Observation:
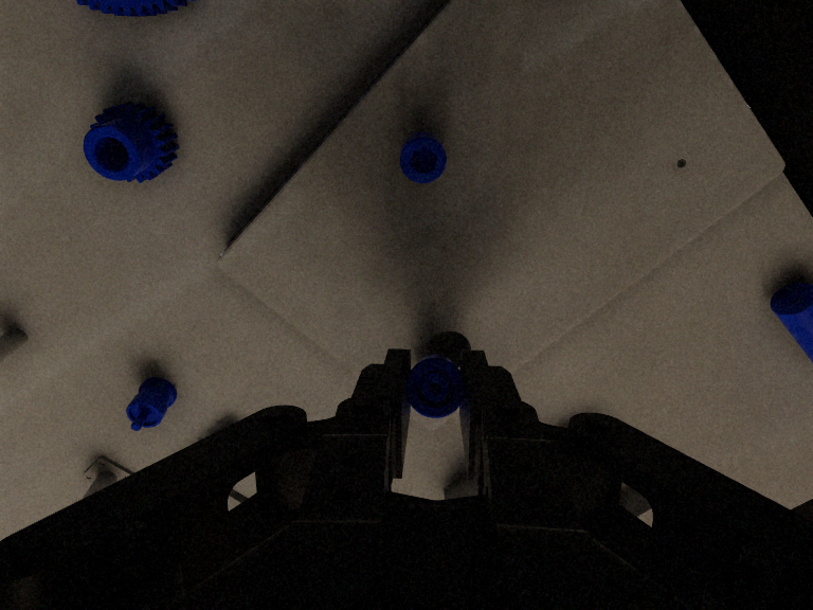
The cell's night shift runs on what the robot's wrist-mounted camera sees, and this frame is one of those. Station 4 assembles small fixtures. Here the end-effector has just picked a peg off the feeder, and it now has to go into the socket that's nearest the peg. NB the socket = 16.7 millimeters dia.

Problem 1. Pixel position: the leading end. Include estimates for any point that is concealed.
[435, 376]

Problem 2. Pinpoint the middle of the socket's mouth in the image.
[447, 351]

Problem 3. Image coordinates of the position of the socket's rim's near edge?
[446, 331]

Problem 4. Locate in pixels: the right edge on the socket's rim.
[470, 348]

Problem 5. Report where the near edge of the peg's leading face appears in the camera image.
[432, 354]

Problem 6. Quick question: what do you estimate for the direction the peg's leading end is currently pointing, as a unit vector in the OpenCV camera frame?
[0.05, 0.07, 1.00]

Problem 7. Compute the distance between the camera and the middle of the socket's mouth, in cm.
19.3 cm

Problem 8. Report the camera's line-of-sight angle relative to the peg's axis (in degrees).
4

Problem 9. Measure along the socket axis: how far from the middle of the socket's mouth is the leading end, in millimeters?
5.2 mm

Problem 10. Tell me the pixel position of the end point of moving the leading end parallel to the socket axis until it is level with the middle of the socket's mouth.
[434, 368]

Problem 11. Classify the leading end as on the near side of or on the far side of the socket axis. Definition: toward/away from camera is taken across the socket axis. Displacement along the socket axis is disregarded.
Far side

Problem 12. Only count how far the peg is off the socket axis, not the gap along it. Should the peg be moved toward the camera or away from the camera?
toward the camera

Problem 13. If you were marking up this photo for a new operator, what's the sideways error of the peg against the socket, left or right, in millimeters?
Left, 5.4 mm

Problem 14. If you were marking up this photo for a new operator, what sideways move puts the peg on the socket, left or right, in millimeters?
Right, 5.4 mm

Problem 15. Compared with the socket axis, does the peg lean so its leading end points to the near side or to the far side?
Far side

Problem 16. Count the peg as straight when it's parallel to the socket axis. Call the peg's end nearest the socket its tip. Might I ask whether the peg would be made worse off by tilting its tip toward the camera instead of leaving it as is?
No
